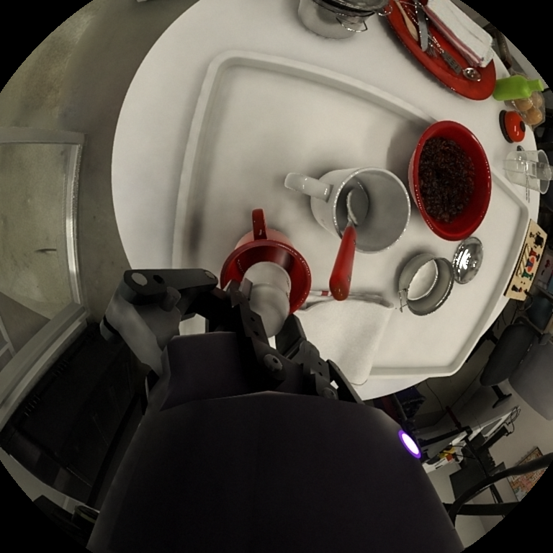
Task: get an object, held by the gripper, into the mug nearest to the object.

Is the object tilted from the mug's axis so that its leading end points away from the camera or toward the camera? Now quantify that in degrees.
5.2° away

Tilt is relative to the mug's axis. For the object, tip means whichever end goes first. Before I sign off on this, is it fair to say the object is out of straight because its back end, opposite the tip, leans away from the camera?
No

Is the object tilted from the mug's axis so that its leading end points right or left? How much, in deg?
3.2° right

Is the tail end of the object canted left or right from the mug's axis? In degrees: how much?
3.2° left

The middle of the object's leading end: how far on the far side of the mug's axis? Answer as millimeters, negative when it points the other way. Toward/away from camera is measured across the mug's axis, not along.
-5

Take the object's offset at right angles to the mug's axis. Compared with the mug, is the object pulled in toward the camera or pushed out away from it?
Pulled in
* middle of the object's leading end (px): (266, 284)
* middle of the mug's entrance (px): (265, 285)
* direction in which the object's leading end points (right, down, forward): [0.00, -0.32, 0.95]
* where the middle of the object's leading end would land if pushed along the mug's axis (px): (266, 280)
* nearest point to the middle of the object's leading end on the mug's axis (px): (266, 289)
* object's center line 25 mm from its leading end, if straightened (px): (266, 297)
